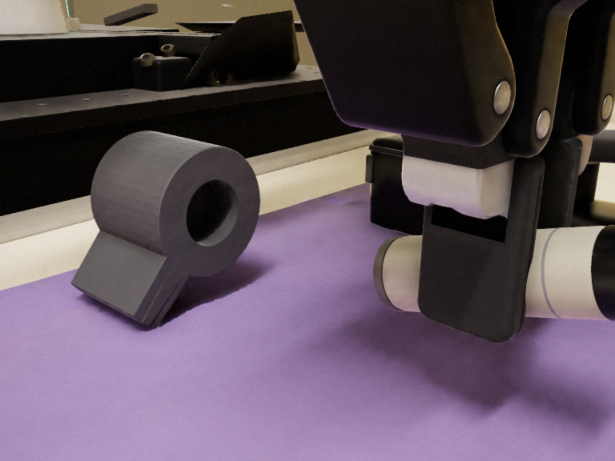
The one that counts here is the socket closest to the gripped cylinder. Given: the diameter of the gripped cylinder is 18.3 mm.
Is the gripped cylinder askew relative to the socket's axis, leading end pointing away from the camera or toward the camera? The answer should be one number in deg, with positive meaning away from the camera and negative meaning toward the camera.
8.4
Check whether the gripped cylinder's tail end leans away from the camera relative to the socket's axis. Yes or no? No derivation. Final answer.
no
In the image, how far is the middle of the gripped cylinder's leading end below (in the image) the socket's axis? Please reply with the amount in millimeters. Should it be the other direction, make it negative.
0
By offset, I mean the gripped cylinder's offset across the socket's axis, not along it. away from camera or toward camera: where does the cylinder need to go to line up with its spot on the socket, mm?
toward camera, 5 mm
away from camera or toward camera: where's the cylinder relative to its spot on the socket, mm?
away from camera, 5 mm
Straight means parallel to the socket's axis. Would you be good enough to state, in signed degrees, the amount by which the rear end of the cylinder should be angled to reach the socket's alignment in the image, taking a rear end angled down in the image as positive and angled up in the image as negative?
+14.3°
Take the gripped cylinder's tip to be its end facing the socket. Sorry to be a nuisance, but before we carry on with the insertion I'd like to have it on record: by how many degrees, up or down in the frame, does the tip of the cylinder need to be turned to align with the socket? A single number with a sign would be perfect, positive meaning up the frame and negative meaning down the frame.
+14.3°
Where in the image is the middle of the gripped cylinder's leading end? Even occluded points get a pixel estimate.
(396, 273)
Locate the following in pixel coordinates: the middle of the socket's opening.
(213, 213)
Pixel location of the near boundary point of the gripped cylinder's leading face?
(372, 267)
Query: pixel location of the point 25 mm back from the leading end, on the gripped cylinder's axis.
(487, 273)
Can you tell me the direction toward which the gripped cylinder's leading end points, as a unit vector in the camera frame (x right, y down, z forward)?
[-0.70, 0.05, 0.71]
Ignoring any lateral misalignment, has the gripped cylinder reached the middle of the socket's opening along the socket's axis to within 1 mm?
no
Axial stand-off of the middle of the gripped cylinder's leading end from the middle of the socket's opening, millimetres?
62 mm
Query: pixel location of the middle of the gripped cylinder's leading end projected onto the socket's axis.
(385, 268)
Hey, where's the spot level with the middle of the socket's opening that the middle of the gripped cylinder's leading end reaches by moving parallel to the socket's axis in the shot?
(225, 218)
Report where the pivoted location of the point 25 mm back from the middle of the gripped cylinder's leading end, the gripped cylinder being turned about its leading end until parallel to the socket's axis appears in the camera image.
(489, 303)
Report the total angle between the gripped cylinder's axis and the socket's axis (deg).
16.6°
